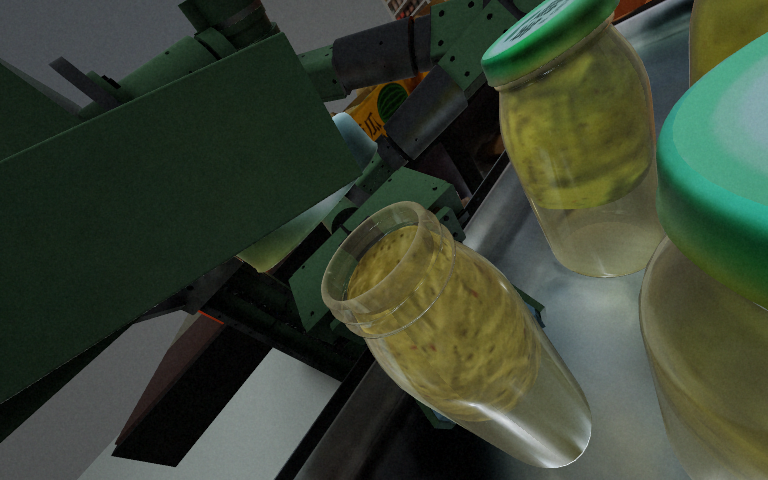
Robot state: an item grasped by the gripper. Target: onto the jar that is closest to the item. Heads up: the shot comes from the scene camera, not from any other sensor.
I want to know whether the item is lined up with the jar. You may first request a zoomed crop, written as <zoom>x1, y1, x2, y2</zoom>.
<zoom>250, 110, 530, 390</zoom>
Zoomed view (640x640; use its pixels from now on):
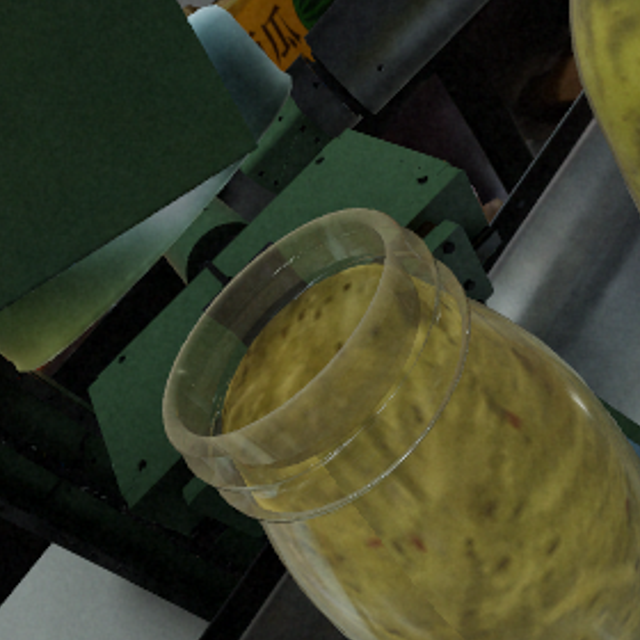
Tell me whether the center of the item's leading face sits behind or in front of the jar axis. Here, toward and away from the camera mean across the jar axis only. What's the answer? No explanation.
behind
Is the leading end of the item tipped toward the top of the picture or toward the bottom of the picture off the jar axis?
up
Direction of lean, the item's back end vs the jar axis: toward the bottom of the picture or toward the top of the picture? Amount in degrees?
2 deg down
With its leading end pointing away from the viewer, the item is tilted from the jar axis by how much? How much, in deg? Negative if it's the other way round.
-4
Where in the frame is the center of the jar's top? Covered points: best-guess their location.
(268, 314)
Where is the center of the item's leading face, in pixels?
(157, 218)
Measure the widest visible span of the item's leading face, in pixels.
399
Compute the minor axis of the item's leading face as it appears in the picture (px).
44
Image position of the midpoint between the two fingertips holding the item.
(145, 66)
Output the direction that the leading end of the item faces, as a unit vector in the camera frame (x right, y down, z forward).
[0.67, 0.63, 0.39]
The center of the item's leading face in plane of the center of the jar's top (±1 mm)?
no
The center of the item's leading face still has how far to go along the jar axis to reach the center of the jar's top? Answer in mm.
19.3 mm
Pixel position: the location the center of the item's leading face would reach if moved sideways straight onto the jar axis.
(169, 220)
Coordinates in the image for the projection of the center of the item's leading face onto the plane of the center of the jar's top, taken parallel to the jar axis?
(250, 305)
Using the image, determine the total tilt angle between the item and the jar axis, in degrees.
5
